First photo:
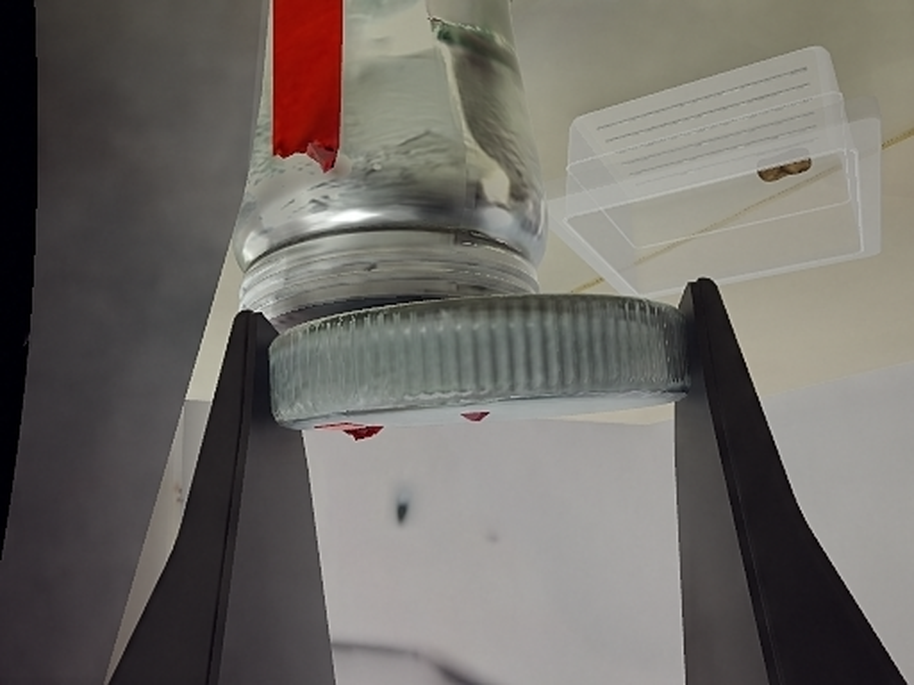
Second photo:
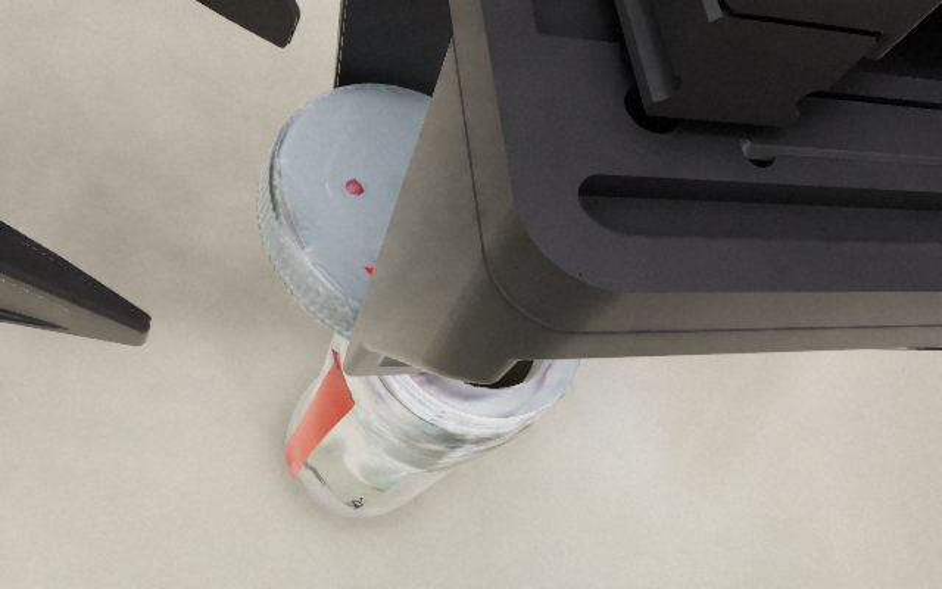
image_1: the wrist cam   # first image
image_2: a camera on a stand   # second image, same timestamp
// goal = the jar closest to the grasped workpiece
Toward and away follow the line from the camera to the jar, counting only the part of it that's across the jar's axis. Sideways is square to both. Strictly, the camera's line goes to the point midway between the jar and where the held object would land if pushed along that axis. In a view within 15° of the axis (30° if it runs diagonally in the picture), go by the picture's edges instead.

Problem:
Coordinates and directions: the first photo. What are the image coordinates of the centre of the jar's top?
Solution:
[393, 341]

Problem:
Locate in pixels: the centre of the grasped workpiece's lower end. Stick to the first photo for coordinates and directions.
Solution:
[476, 334]

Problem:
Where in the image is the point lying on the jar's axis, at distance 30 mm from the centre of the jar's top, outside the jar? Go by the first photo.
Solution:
[400, 541]

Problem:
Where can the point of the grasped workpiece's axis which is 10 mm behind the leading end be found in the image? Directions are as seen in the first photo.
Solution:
[481, 410]

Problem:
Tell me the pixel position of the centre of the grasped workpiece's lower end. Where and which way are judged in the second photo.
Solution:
[397, 228]

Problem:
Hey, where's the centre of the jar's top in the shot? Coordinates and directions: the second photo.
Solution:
[485, 309]

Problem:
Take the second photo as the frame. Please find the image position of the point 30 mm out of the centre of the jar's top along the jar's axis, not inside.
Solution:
[556, 234]

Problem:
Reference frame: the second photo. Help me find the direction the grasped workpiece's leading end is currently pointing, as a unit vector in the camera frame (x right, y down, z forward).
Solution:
[-0.47, 0.41, 0.78]

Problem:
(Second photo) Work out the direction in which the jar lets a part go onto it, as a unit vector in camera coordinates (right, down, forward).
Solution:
[-0.36, 0.42, 0.83]

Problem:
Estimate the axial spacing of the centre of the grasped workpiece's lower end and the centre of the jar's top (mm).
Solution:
4.9 mm

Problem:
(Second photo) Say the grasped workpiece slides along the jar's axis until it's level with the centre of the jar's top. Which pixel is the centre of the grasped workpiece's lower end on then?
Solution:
[390, 241]

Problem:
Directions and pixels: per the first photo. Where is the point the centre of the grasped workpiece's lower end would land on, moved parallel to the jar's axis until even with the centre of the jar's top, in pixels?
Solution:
[473, 298]

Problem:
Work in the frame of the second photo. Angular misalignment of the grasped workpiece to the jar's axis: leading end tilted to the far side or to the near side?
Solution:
near side

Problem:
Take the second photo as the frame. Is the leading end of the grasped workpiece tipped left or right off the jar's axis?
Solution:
left

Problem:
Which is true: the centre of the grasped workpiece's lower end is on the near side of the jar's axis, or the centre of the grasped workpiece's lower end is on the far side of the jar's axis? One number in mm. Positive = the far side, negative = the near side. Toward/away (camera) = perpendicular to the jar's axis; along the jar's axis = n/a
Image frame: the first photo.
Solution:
-19.7

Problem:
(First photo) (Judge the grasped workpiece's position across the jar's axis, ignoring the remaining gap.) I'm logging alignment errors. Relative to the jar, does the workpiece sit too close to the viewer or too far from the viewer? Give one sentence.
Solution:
It sits too close to the viewer.

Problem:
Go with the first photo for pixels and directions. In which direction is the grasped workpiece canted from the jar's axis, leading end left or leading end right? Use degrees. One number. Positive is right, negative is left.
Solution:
-1.0

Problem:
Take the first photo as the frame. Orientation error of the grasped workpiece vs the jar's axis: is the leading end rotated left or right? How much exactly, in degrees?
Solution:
left, 1.0 degrees
